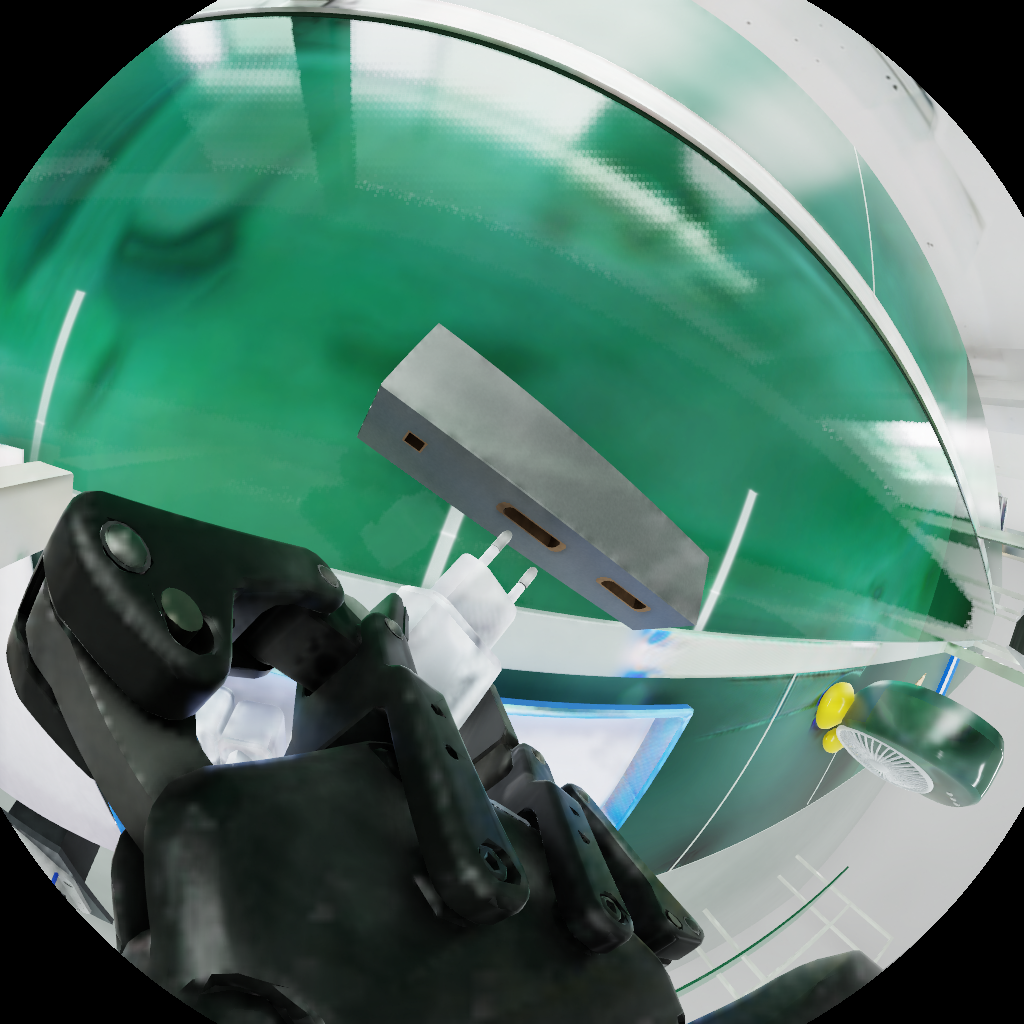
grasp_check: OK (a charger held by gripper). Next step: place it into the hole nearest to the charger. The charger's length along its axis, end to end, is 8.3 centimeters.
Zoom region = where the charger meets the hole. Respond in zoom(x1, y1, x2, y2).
zoom(300, 380, 630, 710)
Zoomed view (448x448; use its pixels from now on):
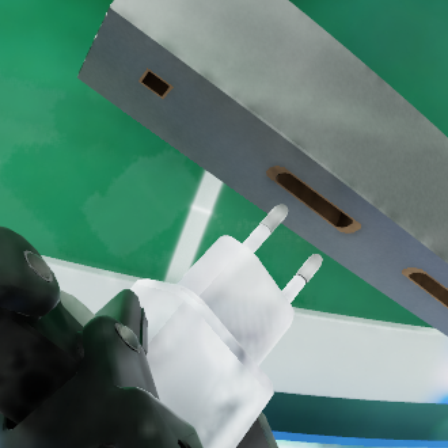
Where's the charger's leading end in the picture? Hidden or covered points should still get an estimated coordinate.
(302, 231)
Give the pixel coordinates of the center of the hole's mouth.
(314, 200)
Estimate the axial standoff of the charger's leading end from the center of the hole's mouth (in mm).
10.3 mm
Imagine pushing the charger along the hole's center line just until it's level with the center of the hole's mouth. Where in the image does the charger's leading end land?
(315, 201)
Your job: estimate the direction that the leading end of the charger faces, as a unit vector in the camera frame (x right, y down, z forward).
[0.57, -0.62, 0.53]
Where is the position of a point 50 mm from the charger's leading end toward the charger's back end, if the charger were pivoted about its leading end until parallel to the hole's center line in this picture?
(226, 399)
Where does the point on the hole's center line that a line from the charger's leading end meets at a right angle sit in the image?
(301, 230)
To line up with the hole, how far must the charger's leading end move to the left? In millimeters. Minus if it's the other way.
0.4
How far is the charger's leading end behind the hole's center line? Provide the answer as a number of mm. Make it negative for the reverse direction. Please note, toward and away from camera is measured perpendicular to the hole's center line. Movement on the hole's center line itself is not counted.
0.3
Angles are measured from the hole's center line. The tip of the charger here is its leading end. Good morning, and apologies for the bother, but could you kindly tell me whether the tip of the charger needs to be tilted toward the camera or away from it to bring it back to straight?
Toward
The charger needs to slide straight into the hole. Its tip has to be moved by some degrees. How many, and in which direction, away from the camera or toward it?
5.4 degrees, toward the camera.
